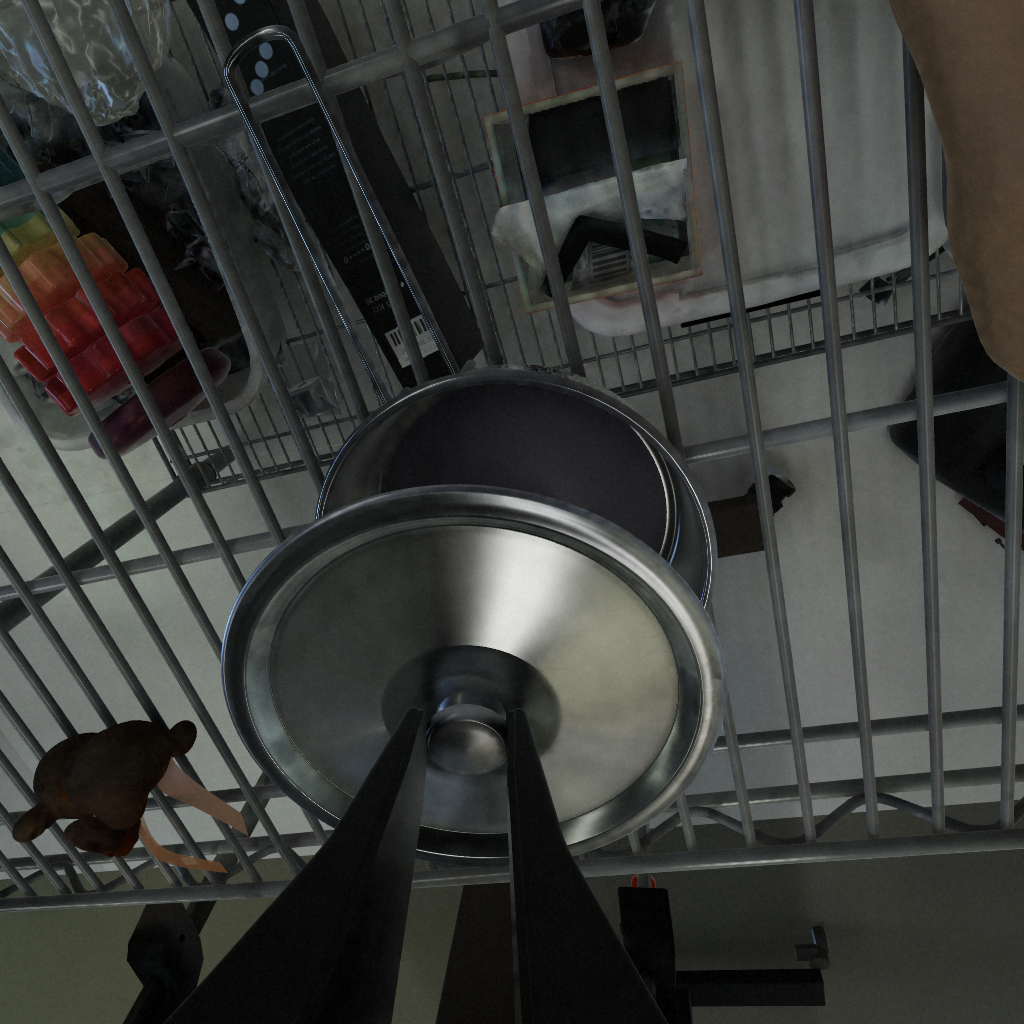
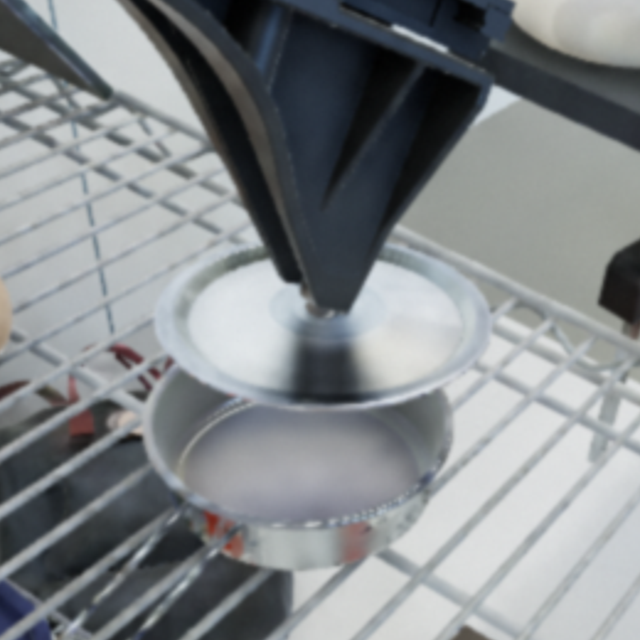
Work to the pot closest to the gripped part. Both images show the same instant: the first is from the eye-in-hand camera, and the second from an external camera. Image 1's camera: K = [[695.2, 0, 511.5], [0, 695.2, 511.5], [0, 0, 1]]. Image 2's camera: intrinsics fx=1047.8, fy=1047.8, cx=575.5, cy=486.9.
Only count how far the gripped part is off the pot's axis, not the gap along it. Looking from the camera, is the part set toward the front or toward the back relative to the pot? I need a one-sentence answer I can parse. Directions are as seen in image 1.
It is set toward the back.
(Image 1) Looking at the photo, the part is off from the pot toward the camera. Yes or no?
No
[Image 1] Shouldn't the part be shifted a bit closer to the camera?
Yes
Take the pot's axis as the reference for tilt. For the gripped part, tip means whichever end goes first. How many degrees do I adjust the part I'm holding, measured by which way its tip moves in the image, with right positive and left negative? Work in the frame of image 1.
6°
